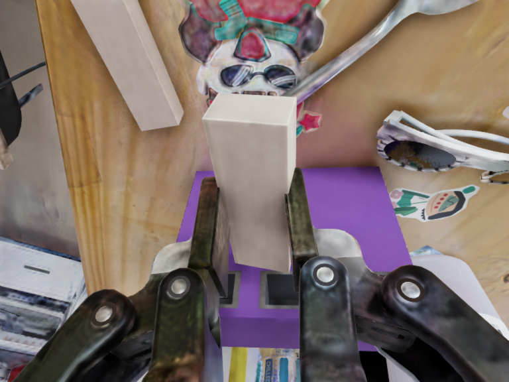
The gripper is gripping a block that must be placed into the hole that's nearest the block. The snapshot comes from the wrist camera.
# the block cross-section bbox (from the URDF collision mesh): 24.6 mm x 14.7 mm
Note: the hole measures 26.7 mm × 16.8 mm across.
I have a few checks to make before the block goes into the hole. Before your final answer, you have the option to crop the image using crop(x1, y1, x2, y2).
crop(90, 30, 390, 330)
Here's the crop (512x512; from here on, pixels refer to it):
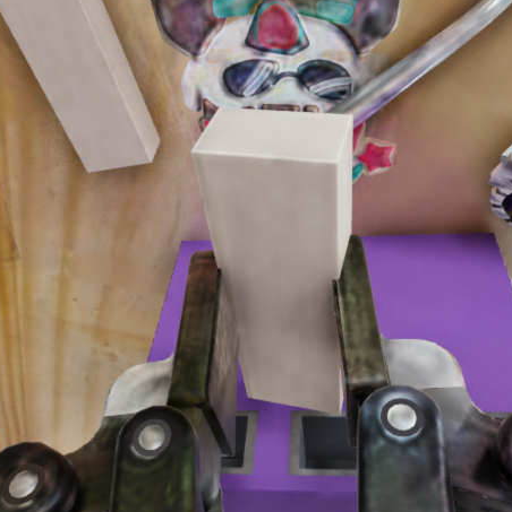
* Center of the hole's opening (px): (345, 442)
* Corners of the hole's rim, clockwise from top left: (300, 416), (389, 416), (394, 470), (298, 468)
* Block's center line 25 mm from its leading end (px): (293, 322)
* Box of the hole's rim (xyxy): [298, 416, 394, 470]
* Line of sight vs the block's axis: 33 degrees
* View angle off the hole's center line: 28 degrees
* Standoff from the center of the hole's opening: 26.3 mm
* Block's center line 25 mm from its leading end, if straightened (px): (292, 321)
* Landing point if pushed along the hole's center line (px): (304, 432)

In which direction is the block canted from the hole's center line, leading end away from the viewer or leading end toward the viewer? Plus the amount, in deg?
1 degree away

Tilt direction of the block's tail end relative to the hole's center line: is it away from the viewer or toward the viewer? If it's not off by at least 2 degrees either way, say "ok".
ok

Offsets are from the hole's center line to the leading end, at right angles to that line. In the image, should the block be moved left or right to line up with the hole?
Right

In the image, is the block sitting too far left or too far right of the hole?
Left

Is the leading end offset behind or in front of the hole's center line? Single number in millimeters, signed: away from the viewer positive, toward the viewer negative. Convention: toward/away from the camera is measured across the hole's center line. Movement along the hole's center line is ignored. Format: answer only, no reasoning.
3.4

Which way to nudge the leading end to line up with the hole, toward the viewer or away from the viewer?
Toward

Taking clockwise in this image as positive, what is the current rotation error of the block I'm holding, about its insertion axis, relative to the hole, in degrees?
+11°

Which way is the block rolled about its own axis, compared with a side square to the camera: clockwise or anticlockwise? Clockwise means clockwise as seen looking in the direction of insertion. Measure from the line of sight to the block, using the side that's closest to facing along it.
Clockwise

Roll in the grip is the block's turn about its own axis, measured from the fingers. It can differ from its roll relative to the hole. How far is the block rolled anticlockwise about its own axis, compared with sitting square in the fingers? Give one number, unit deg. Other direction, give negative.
-15
